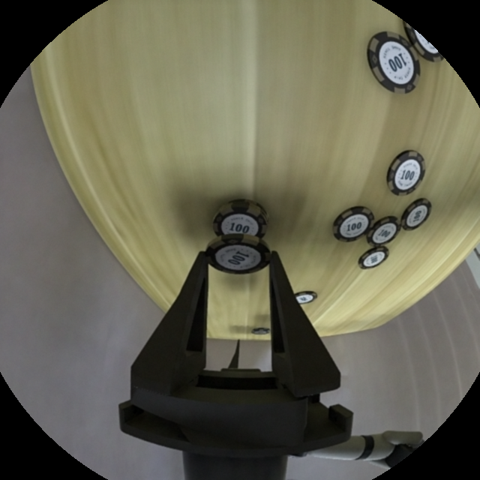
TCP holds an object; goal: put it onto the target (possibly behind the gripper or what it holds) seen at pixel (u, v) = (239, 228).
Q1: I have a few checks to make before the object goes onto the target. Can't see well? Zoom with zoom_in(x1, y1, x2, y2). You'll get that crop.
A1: zoom_in(160, 190, 280, 310)
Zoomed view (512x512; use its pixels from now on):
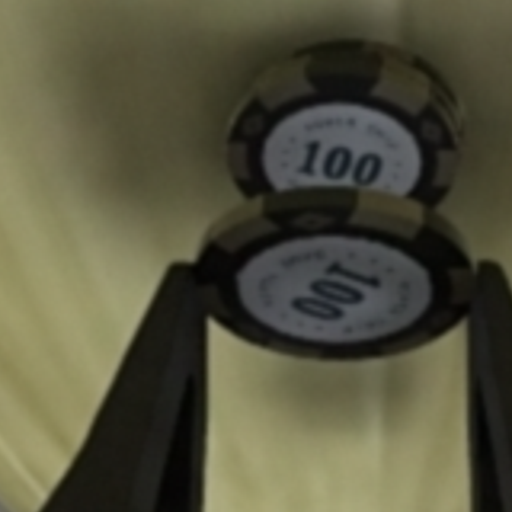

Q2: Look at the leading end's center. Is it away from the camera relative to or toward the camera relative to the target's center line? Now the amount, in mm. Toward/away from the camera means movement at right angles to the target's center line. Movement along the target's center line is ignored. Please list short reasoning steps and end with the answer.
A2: Leading end at (335, 275), target at (341, 164)
Gap along the axis ≈ 28.6 mm
Pushed straight on, it lands at (343, 138)
Its miss has a component of 26.5 px toward the camera
Scale that way ≈ 4.26 px/mm
Offset = 26.5 / 4.26 = 6.2 mm
=> toward, 6.2 mm

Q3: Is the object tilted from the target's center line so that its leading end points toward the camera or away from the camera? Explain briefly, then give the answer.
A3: If it were straight, the object would be seen about 53° from end-on
It's seen about 56° from end-on
Its back end leans 56 - 53 = 3° away from the camera, so its leading end points toward the camera
=> toward
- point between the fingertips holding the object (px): (335, 276)
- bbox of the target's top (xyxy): [227, 73, 458, 239]
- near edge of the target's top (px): (347, 72)
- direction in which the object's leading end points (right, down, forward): [0.02, -0.79, 0.62]
